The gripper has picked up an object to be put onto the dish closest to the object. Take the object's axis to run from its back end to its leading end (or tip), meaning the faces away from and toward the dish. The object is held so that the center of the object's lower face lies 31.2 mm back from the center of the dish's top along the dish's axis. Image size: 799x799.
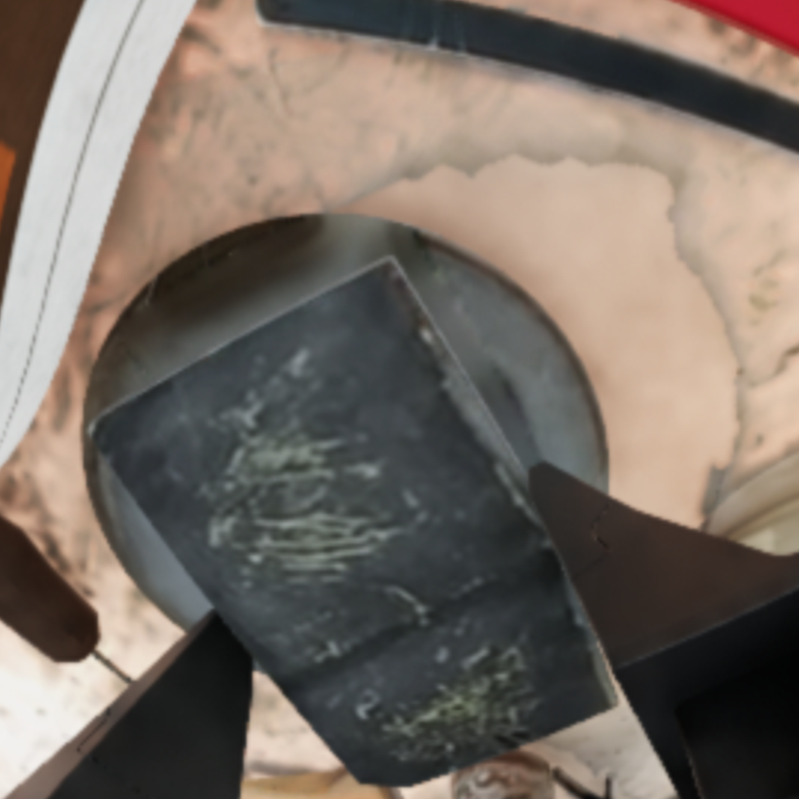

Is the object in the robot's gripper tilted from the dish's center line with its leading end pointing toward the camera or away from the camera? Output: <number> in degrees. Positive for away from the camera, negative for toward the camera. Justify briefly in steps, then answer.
Leading end at (381, 554)
10 mm back along its center line: (376, 580)
If it were straight, that would be at (378, 583)
The difference has a component of 2.3 px toward the camera
At about 4.13 px/mm, that's 2.3 / 4.13 = 0.6 mm
Its back end leans asin(0.6 / 10) = 3° that way, so its leading end points away from the camera
So: 3

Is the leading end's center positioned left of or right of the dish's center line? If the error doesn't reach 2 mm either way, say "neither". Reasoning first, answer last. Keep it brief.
Leading end at (381, 554), dish at (333, 498)
Gap along the axis ≈ 31.2 mm
Pushed straight on, it lands at (389, 483)
Its miss has a component of 52.0 px right
Scale that way ≈ 4.07 px/mm
Offset = 52.0 / 4.07 = 12.8 mm
So: right

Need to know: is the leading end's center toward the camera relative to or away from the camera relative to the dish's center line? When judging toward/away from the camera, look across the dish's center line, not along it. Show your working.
Leading end at (381, 554), dish at (333, 498)
Gap along the axis ≈ 31.2 mm
Pushed straight on, it lands at (389, 483)
Its miss has a component of 25.7 px toward the camera
Scale that way ≈ 3.54 px/mm
Offset = 25.7 / 3.54 = 7.3 mm
So: toward
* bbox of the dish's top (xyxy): [83, 221, 603, 692]
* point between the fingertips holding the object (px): (382, 549)
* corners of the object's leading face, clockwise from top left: (103, 410), (393, 231), (628, 674), (372, 768)
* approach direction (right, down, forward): [0.04, -0.46, 0.88]
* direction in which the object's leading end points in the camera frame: [0.08, -0.41, 0.91]
